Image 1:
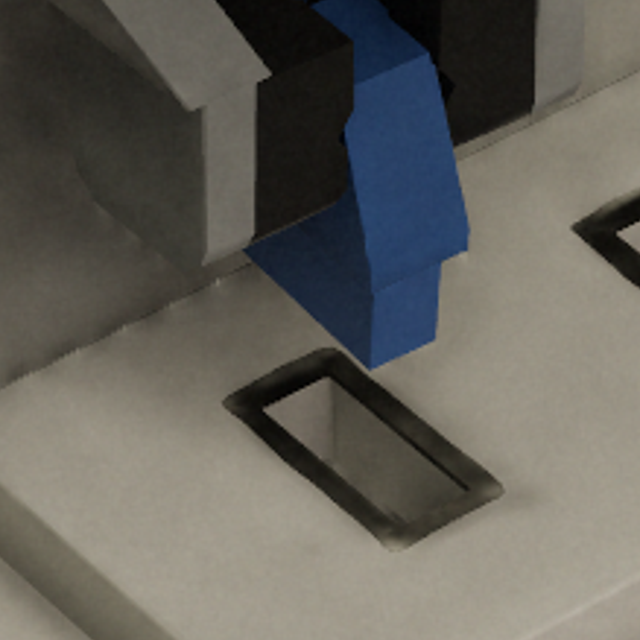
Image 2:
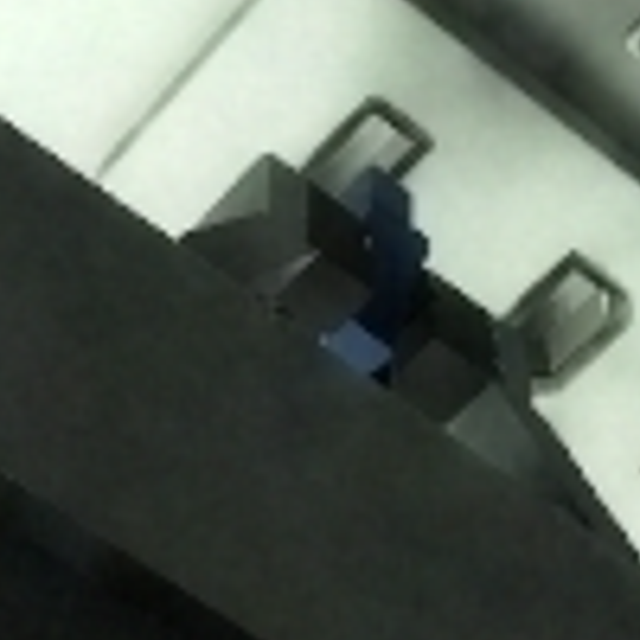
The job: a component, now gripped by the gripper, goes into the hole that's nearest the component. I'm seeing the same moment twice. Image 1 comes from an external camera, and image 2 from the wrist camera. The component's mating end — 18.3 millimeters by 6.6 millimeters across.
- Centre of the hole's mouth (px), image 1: [363, 447]
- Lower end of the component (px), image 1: [334, 291]
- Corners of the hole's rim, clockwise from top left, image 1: [255, 405], [328, 368], [473, 490], [400, 528]
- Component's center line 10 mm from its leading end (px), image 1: [339, 196]
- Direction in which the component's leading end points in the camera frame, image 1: [-0.07, 0.77, 0.64]
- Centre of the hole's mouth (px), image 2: [348, 177]
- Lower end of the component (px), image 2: [344, 223]
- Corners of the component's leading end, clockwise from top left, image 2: [278, 253], [373, 162], [413, 193], [317, 282]
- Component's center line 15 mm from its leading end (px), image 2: [339, 295]
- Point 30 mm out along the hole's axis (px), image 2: [342, 299]
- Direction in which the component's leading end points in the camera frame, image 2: [0.07, -0.43, 0.90]
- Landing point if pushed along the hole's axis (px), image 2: [347, 162]
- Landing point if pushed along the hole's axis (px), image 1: [337, 444]
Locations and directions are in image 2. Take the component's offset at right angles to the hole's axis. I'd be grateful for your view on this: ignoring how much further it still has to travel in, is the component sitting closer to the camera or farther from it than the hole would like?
closer
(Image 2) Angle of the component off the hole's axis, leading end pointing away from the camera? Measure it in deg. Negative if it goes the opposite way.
-4
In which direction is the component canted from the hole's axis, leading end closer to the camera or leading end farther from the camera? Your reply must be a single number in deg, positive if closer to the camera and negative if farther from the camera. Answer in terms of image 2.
4
